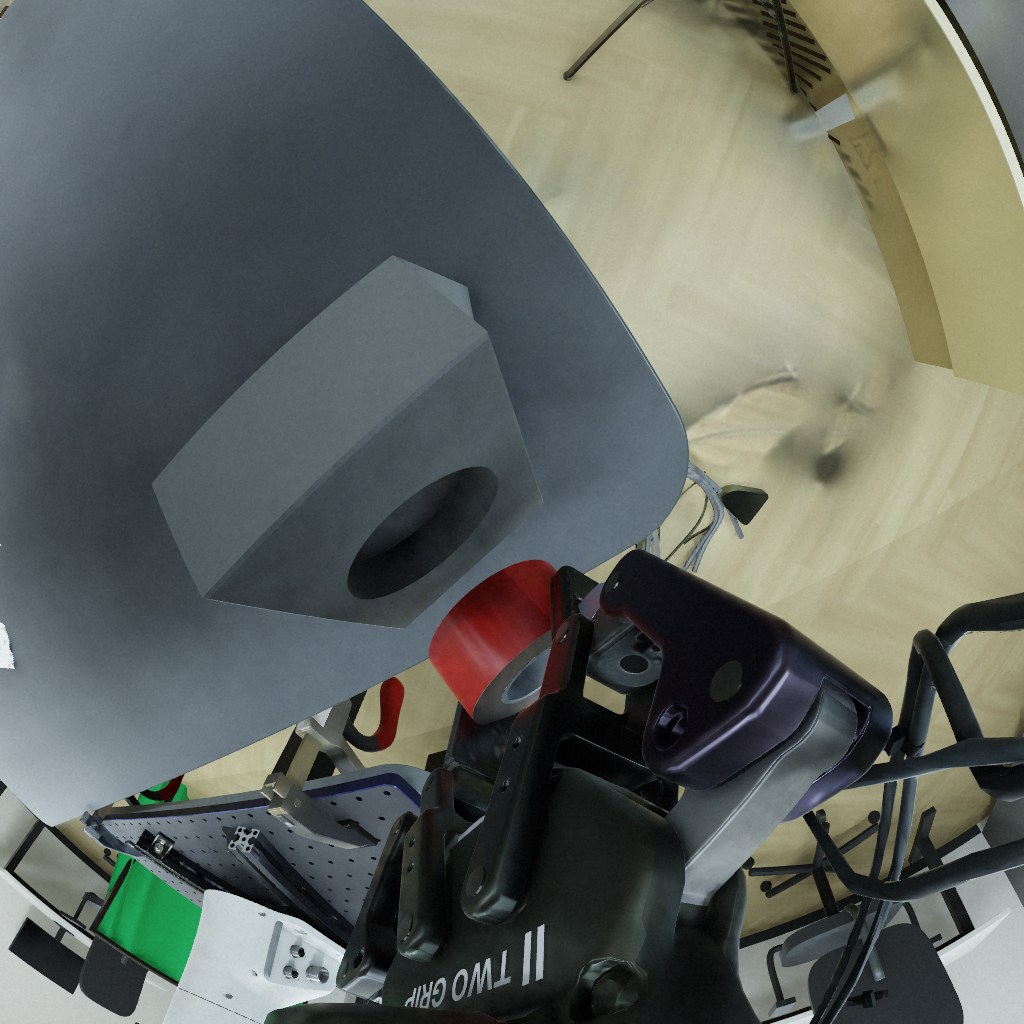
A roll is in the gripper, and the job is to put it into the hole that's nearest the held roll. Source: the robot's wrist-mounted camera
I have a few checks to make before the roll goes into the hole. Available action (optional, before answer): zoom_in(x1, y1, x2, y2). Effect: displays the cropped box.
zoom_in(300, 370, 610, 680)
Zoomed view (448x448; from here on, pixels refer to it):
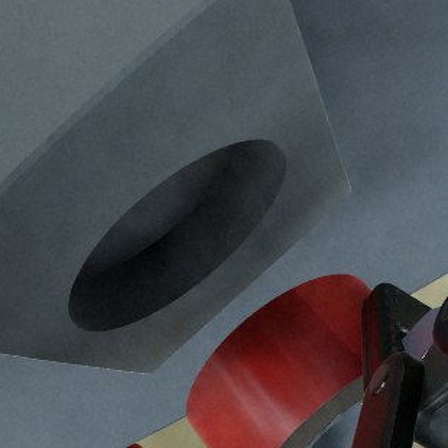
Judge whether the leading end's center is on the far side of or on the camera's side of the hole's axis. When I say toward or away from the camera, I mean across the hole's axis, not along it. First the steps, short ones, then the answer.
Leading end at (281, 358), hole at (182, 241)
Gap along the axis ≈ 24.5 mm
Pushed straight in, it lands at (214, 281)
Its miss has a component of 50.0 px away from the camera
Scale that way ≈ 1.53 px/mm
Offset = 50.0 / 1.53 = 32.7 mm
So: Far side
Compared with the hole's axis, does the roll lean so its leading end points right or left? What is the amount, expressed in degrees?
Right, 1°
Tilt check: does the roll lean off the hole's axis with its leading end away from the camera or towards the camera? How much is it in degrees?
Away, 15°
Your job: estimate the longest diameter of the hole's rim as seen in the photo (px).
272 px
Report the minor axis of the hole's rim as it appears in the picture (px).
102 px
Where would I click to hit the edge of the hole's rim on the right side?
(285, 155)
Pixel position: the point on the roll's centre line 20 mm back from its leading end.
(335, 421)
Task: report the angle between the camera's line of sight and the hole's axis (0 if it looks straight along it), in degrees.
69°
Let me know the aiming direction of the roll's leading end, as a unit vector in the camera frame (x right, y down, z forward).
[-0.60, -0.59, 0.53]
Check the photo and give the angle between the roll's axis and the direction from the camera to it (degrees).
66°
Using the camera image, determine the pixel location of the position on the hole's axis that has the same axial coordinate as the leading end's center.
(263, 335)
